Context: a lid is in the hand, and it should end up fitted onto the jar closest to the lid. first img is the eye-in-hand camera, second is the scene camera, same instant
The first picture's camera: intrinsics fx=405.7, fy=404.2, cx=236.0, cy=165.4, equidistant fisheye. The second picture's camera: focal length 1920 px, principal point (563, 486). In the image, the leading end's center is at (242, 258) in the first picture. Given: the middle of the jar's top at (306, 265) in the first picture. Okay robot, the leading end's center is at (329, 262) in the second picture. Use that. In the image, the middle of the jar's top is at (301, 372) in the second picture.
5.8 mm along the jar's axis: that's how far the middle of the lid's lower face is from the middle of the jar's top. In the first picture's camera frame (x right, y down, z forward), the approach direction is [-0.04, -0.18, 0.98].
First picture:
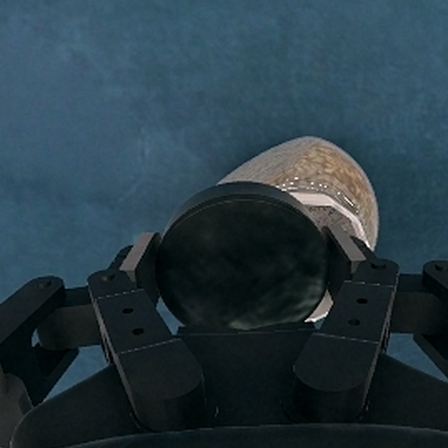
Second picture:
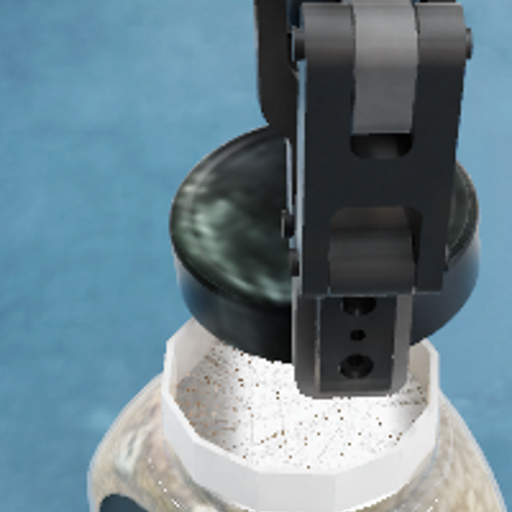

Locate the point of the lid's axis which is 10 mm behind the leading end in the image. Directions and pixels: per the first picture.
(242, 271)

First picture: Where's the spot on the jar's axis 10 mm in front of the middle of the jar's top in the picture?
(311, 276)

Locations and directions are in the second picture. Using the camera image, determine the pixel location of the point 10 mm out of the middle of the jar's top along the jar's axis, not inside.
(301, 336)

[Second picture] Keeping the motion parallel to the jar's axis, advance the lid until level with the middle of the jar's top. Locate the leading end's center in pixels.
(329, 283)

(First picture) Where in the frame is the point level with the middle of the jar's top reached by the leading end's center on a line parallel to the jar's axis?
(241, 252)

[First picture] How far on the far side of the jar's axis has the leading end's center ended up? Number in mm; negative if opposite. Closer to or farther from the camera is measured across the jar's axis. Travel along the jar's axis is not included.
-14

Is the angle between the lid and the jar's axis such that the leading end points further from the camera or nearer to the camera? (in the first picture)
nearer

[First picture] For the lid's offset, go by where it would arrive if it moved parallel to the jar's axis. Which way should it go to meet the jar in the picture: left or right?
Right

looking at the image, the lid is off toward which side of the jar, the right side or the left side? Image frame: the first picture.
the left side

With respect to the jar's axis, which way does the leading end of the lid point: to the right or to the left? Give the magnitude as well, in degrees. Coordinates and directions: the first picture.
3 deg right

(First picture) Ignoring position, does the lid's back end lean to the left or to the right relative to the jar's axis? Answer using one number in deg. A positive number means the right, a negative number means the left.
-3
